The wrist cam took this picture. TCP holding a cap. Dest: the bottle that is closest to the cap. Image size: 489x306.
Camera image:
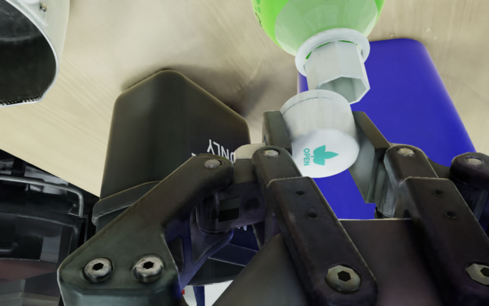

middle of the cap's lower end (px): (314, 116)
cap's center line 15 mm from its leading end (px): (318, 144)
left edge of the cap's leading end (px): (278, 123)
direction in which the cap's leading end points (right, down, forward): [0.00, -0.78, 0.63]
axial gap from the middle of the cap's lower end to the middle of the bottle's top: 9.2 mm
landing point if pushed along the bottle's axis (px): (311, 97)
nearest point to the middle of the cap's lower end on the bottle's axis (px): (343, 111)

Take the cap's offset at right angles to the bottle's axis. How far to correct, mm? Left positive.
-11.8 mm

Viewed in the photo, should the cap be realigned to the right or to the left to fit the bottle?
Right

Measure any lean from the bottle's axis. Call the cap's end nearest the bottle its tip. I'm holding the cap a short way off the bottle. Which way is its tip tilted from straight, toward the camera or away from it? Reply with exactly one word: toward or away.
away

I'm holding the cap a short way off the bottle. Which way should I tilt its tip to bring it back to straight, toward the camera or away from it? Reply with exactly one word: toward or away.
toward
